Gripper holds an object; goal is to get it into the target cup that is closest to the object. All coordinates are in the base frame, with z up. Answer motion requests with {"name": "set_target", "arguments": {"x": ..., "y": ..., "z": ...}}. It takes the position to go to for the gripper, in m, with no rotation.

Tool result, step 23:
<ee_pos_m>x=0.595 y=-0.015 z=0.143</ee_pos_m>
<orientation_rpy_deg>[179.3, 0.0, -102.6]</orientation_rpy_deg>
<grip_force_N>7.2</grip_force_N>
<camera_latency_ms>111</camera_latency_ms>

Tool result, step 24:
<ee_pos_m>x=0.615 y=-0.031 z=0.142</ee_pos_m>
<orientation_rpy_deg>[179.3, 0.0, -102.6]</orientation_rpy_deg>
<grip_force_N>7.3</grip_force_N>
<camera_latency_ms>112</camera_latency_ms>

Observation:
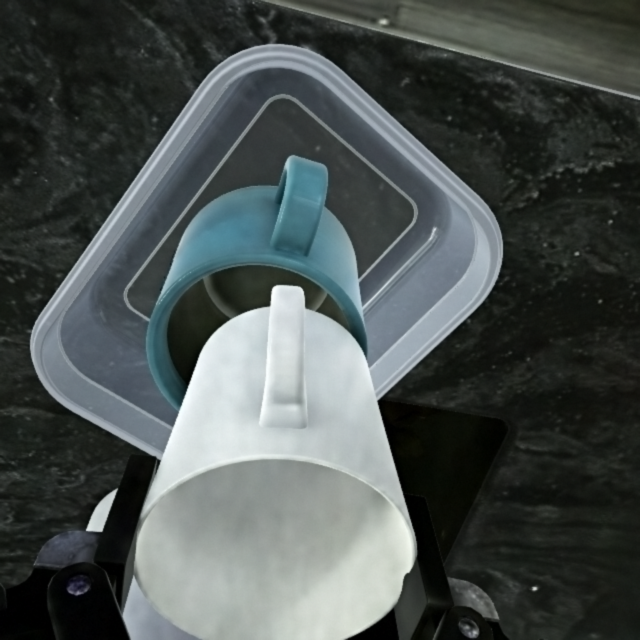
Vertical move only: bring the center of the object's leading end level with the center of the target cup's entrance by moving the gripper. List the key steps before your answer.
Now at x=0.615 y=-0.031 z=0.142
Move by x=0.000 y=0.000 z=-0.001
x: 0.615 + 0.000 = 0.615
y: -0.031 + 0.000 = -0.031
z: 0.142 - 0.001 = 0.141
So: {"name": "set_target", "arguments": {"x": 0.615, "y": -0.031, "z": 0.141}}

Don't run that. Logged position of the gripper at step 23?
x=0.595 y=-0.015 z=0.143

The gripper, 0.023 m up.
{"name": "set_target", "arguments": {"x": 0.615, "y": -0.031, "z": 0.165}}
